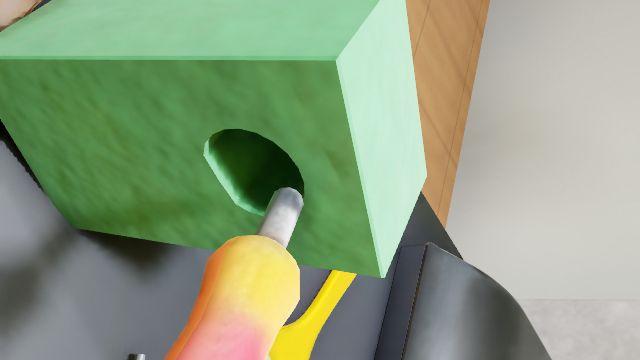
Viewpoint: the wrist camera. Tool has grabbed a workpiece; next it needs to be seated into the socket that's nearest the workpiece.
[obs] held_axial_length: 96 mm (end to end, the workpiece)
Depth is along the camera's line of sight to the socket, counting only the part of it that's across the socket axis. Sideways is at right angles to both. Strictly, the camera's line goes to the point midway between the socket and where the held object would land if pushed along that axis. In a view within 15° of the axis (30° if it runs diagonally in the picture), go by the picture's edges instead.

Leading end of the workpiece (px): (289, 197)
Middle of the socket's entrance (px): (252, 175)
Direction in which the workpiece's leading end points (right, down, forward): [0.23, -0.60, 0.76]
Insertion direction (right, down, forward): [0.38, -0.62, 0.68]
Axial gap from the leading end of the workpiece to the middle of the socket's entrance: 3 mm
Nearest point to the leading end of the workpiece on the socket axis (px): (245, 184)
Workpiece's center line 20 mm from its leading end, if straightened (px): (240, 273)
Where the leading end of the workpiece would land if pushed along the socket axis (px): (295, 187)
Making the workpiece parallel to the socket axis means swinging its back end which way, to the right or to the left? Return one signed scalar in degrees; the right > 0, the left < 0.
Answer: -6
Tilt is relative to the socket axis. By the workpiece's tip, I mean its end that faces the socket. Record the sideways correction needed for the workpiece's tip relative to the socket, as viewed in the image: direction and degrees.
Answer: Right, 6°
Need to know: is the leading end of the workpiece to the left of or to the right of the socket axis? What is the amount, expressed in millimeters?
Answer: 8 mm right
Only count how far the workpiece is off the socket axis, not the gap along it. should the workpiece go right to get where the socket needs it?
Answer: no
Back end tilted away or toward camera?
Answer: toward
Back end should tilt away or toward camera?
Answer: away
